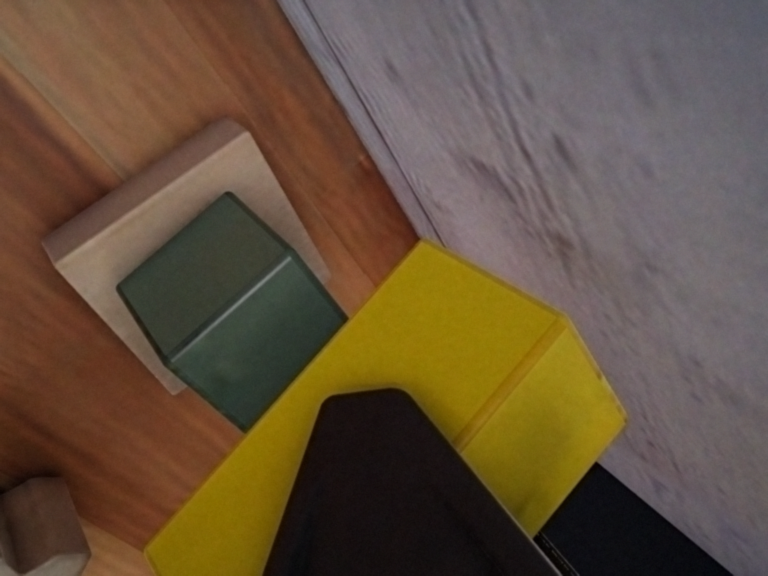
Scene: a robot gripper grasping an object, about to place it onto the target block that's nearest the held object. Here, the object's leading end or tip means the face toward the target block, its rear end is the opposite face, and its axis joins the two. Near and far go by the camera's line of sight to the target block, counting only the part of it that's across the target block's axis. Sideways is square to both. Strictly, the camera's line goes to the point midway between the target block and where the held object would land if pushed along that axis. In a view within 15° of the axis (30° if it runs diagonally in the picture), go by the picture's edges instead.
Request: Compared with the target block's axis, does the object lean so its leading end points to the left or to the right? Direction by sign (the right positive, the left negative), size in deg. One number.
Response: -4
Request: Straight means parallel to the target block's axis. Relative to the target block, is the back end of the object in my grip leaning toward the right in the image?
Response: Yes
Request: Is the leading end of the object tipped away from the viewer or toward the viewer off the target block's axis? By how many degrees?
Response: Away, 1°
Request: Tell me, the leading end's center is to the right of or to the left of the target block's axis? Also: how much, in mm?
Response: Left, 0.2 mm
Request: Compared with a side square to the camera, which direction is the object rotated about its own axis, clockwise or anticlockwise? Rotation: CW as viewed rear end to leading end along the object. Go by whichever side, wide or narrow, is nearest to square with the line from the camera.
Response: Anticlockwise
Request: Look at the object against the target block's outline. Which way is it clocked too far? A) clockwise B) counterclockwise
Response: B
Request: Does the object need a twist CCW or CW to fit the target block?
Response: It needs a 4° twist CW.
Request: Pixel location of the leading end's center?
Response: [338, 429]
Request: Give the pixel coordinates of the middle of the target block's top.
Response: [275, 354]
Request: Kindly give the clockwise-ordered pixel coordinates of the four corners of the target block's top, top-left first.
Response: [159, 365], [295, 246], [372, 344], [258, 449]
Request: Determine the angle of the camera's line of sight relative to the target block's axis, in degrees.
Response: 42°
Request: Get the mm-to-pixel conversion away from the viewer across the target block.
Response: 4.2
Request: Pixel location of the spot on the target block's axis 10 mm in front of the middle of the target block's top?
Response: [301, 384]
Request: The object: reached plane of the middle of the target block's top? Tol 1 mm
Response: No
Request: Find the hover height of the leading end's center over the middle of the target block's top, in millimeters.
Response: 22.9 mm
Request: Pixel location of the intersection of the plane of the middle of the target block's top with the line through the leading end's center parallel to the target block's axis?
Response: [274, 354]
